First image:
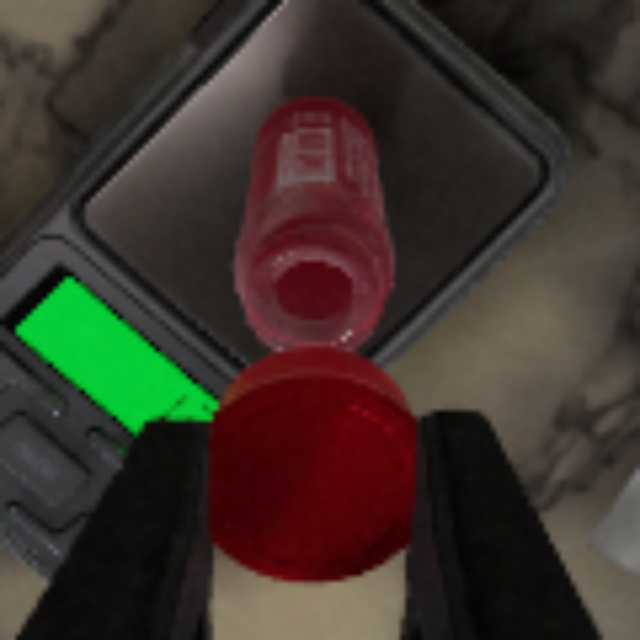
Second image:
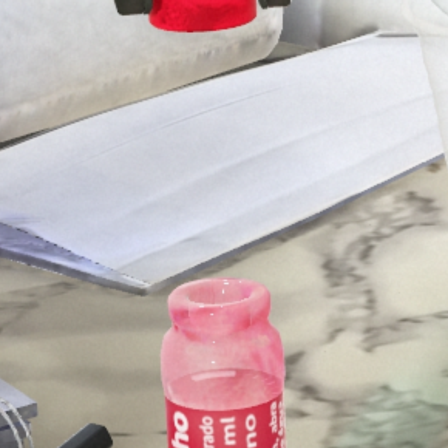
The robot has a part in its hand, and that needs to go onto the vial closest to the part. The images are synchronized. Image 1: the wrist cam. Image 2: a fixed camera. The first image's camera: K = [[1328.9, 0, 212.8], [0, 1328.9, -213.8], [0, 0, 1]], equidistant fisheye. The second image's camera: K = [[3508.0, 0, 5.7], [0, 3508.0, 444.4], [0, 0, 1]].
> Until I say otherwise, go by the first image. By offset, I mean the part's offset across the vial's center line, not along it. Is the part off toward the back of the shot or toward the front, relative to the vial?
Toward the front

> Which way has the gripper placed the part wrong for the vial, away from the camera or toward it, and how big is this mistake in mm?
Toward the camera, 5.0 mm.

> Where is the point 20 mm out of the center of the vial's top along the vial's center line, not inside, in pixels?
(313, 377)

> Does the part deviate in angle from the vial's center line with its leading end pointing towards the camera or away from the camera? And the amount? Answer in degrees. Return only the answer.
away, 1.4°

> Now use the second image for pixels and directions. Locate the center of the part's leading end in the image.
(203, 19)

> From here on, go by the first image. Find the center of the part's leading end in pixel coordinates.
(312, 434)

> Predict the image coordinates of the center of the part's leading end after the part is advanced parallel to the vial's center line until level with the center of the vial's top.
(314, 259)

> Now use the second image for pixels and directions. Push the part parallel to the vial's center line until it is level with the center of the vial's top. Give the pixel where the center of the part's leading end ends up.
(216, 282)

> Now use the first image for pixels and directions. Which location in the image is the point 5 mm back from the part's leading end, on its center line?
(312, 462)

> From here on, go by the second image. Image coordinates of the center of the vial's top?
(218, 292)

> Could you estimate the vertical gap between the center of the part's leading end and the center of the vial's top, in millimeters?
41.2 mm

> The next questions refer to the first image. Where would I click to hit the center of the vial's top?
(314, 300)

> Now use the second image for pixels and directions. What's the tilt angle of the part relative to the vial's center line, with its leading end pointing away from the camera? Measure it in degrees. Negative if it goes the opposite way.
-1.4

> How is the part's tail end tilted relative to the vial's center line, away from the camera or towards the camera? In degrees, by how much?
away, 1.4°
